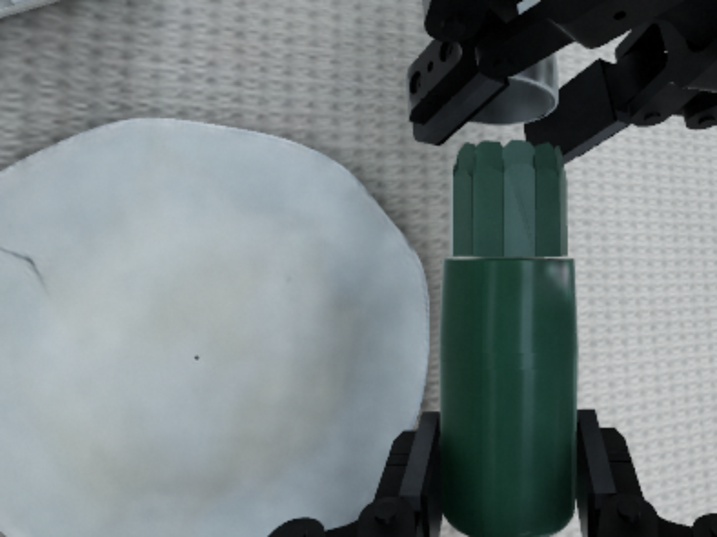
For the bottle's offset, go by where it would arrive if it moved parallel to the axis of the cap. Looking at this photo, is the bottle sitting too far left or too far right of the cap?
It's sitting too far right.

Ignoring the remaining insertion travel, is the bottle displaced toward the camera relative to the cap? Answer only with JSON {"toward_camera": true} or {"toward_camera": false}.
{"toward_camera": true}

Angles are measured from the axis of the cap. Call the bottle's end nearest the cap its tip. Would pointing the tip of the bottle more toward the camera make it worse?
Yes

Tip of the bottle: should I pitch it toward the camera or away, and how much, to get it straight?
Away, 10°

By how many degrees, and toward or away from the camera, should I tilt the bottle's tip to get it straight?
10 degrees, away from the camera.
